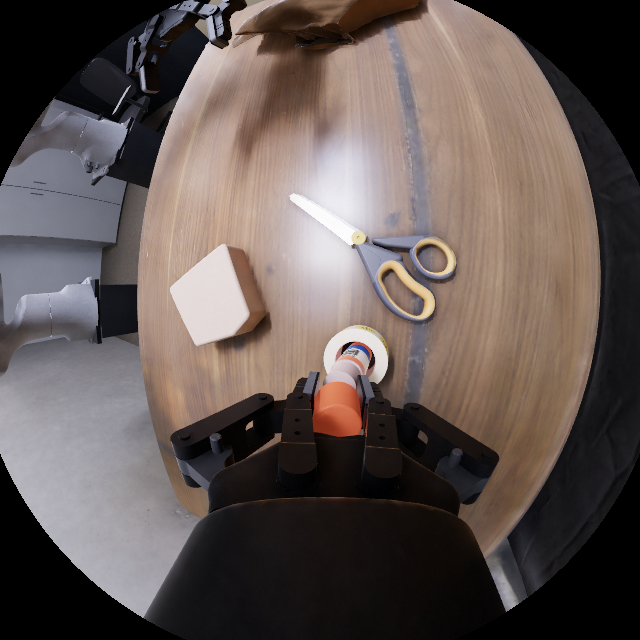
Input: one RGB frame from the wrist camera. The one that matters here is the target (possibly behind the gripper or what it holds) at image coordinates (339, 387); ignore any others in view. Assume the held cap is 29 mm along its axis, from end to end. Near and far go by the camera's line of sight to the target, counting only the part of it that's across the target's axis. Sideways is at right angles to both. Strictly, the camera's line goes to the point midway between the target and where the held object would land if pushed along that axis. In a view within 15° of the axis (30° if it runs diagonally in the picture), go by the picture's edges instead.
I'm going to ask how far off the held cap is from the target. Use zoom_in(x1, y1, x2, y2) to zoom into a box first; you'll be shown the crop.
zoom_in(310, 350, 410, 450)
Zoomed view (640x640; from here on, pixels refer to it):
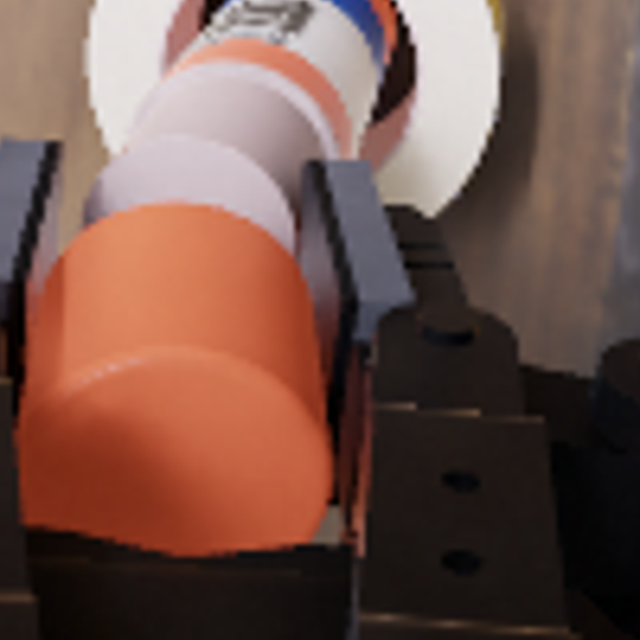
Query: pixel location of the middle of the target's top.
(186,242)
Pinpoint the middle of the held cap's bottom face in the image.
(175,323)
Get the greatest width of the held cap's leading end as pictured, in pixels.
274 px
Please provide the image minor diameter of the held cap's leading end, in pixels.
234 px
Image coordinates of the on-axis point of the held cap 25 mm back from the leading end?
(171,465)
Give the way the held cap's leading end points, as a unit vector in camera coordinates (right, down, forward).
[0.08, -0.17, 0.98]
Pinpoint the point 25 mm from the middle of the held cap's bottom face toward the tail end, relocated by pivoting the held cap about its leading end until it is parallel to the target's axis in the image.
(107,443)
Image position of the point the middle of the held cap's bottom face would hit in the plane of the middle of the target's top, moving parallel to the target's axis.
(205,268)
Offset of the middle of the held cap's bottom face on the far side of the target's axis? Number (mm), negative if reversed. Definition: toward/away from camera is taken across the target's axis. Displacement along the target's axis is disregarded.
1.6
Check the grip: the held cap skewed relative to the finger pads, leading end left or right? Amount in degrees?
0°
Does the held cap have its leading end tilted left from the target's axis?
Yes
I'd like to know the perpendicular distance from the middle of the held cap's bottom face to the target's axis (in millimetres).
3.5 mm
